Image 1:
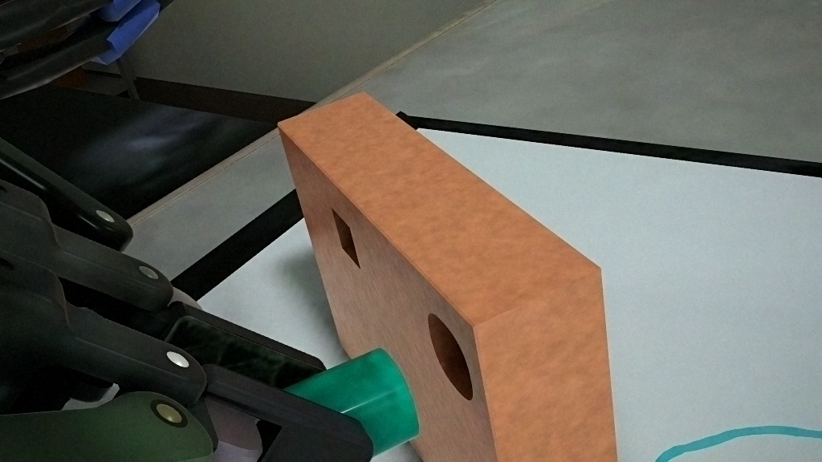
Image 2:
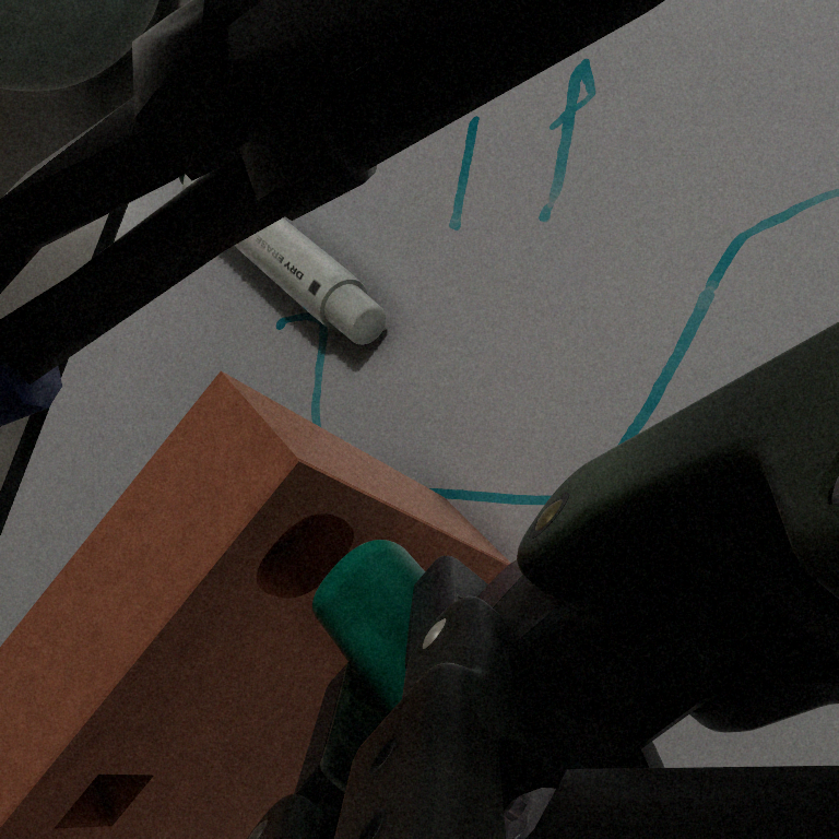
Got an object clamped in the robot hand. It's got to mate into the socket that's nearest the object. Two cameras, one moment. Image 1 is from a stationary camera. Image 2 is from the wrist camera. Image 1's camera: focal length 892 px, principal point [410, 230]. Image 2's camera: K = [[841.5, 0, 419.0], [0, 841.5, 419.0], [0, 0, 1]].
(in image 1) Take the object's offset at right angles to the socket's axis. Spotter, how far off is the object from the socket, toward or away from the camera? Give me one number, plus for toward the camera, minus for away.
+5.7 mm
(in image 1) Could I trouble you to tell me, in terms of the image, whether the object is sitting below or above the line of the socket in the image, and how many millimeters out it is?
Below, 2.0 mm
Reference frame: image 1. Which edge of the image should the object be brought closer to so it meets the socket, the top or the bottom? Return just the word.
top
